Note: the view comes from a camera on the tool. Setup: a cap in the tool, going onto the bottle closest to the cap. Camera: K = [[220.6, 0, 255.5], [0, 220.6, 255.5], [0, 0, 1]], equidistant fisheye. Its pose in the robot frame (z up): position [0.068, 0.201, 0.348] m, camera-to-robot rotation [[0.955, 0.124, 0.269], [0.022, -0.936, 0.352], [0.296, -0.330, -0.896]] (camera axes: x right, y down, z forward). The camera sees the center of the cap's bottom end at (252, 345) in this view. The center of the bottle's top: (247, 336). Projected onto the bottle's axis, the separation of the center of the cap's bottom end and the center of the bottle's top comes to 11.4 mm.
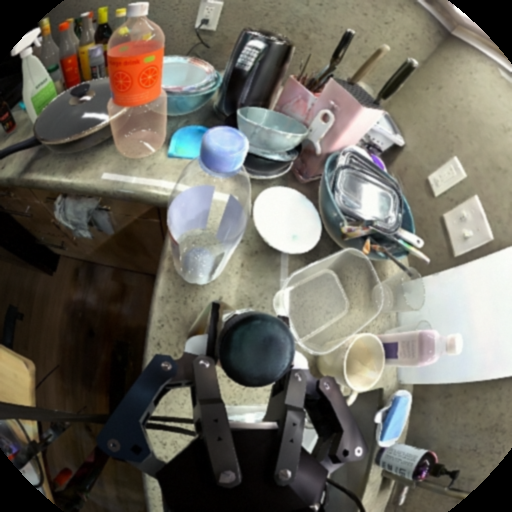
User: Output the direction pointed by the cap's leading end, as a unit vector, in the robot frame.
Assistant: [0.05, 0.22, -0.97]
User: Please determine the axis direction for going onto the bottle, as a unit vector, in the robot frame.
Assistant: [0.00, 0.00, -1.00]
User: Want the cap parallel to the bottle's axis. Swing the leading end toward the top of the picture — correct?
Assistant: No
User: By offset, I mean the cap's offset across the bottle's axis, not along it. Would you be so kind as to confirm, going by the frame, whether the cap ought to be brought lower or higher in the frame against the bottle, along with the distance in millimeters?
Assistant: Higher, 5.2 mm
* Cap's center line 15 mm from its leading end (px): (259, 353)
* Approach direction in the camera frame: [-0.30, 0.33, 0.90]
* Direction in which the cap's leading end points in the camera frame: [-0.24, 0.12, 0.96]
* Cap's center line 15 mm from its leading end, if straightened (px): (261, 347)
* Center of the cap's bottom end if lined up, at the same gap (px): (252, 336)
